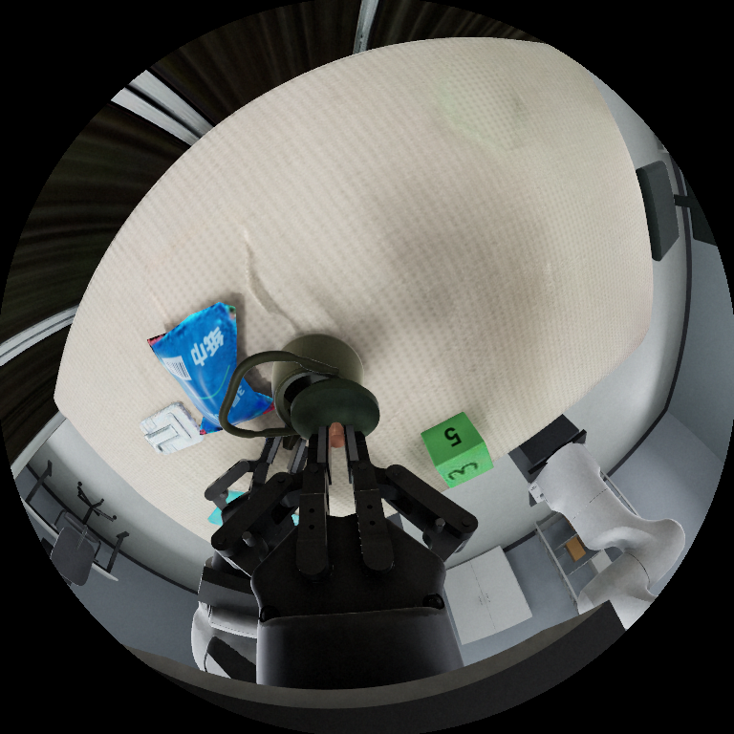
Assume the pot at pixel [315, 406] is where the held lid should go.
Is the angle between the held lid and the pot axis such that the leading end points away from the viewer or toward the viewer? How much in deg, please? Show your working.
If it were straight, the held lid would be seen about 35° from end-on
It's seen about 48° from end-on
Its tail end leans 48 - 35 = 13° away from the viewer, so its leading end points toward the viewer
Answer: Toward, 13 degrees
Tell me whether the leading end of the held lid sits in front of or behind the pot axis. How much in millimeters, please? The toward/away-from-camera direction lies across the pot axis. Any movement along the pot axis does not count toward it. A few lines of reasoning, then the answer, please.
Leading end at (334, 405), pot at (315, 406)
Gap along the axis ≈ 27.4 mm
Pushed straight in, it lands at (334, 387)
Its miss has a component of 19.8 px toward the viewer
Scale that way ≈ 0.96 px/mm
Offset = 19.8 / 0.96 = 20.6 mm
Answer: In front, 20.6 mm
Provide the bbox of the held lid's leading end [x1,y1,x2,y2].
[298, 378, 371, 427]
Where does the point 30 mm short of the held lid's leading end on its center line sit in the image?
(336, 437)
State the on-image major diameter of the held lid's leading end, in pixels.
73 px
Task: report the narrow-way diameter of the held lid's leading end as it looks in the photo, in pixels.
50 px
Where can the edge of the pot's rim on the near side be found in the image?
(315, 371)
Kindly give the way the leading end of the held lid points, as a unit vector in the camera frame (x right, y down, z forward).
[-0.12, -0.63, 0.77]
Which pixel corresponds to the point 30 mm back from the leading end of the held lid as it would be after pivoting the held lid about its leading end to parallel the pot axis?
(335, 430)
